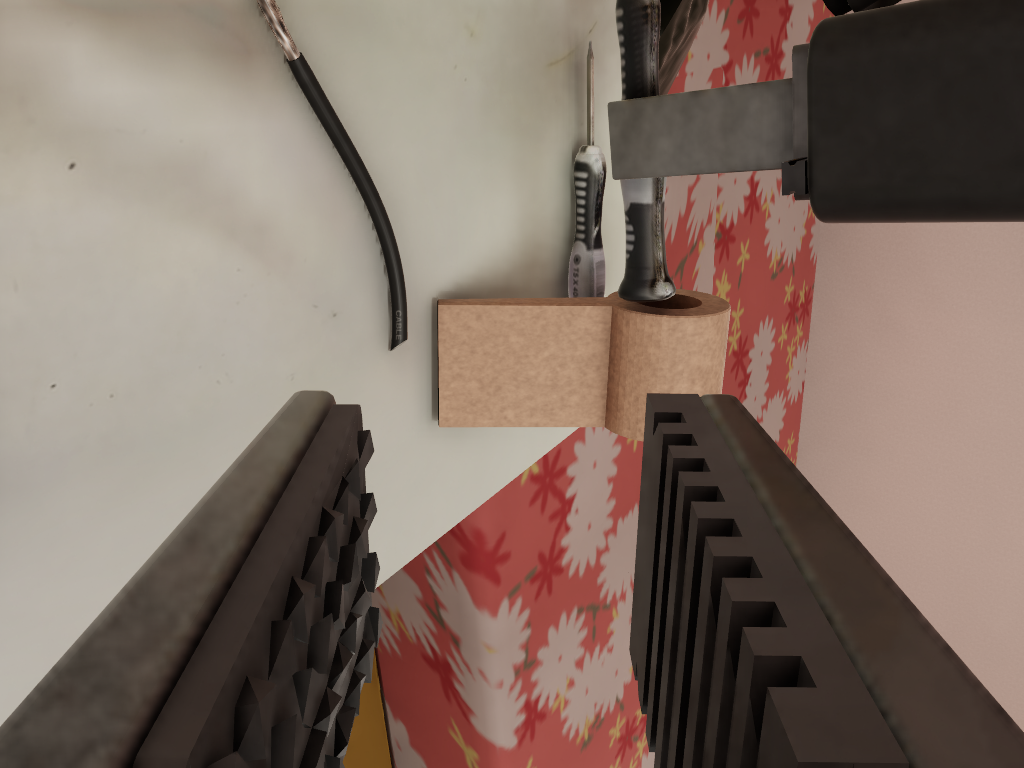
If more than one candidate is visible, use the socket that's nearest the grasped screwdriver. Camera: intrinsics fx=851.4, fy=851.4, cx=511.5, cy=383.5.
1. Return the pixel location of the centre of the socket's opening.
x=667, y=300
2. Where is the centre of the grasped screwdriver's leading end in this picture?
x=647, y=298
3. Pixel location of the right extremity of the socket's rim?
x=702, y=302
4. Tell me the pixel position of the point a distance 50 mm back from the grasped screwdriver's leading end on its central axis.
x=641, y=146
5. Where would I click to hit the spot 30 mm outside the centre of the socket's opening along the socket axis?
x=674, y=215
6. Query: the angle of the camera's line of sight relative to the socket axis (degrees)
77 deg
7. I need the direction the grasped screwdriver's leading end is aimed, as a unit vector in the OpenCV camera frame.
[0.08, 0.96, 0.28]
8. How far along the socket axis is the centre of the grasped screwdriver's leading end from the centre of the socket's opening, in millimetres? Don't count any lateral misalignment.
3.6 mm
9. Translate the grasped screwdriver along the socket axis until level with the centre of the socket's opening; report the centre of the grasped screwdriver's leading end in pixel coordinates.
x=646, y=308
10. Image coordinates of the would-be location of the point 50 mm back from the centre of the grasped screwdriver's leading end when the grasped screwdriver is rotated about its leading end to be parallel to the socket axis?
x=658, y=146
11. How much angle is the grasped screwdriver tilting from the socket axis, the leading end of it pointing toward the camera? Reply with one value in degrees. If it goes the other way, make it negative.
2
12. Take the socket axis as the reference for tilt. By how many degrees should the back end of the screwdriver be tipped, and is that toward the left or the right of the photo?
6°, toward the right.
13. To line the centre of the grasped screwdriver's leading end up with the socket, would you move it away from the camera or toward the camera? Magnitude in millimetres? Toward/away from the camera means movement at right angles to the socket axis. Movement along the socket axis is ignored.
away, 13.5 mm
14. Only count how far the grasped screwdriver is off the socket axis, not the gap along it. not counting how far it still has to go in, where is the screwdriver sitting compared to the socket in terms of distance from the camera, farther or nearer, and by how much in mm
nearer, 13.5 mm
